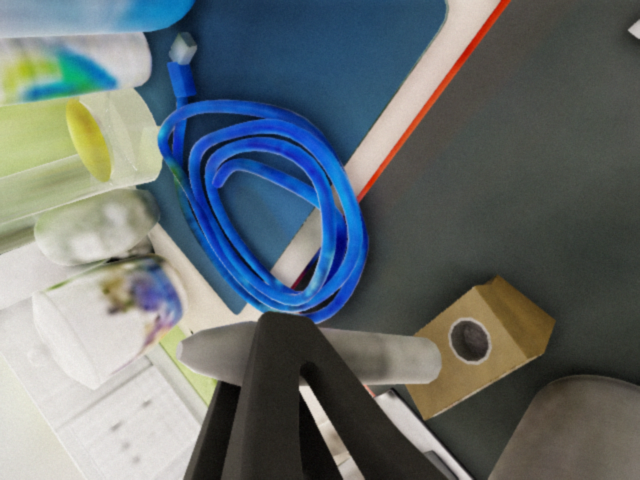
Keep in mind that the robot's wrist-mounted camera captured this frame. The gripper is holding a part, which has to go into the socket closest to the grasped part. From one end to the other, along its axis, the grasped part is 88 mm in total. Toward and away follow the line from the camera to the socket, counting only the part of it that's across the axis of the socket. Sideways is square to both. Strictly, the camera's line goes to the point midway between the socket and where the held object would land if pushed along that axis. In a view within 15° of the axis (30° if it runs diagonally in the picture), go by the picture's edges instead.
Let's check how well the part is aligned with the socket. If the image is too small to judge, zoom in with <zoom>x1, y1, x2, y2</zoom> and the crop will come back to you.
<zoom>290, 240, 510, 460</zoom>
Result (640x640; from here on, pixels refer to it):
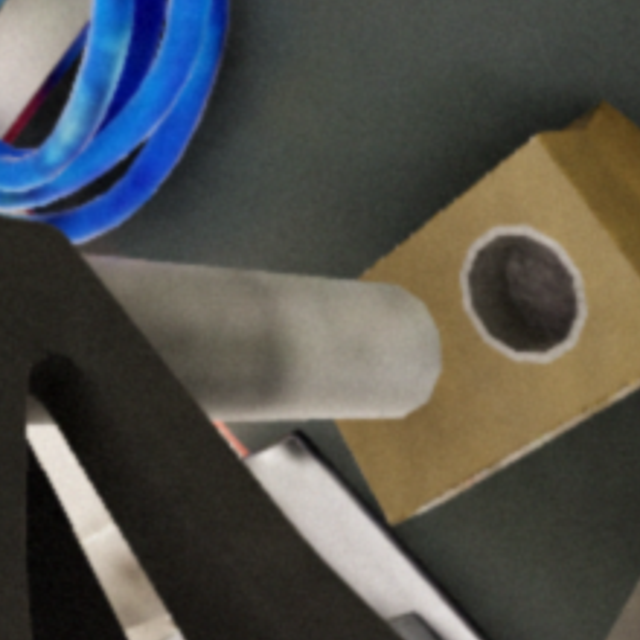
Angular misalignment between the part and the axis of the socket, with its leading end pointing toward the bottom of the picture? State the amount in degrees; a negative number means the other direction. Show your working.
Leading end at (396, 349)
30 mm back along its center line: (223, 342)
If it were straight, that would be at (225, 396)
The difference has a component of 52.1 px toward the top of the picture
At about 10.07 px/mm, that's 52.1 / 10.07 = 5.2 mm
Its tail end leans asin(5.2 / 30) = 10° that way, so its leading end points toward the bottom of the picture
=> +10
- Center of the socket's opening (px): (520, 293)
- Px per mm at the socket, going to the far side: 6.4
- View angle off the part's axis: 36°
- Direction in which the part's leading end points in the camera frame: [0.77, 0.21, 0.60]
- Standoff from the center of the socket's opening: 29.2 mm
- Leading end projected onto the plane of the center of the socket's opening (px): (522, 315)
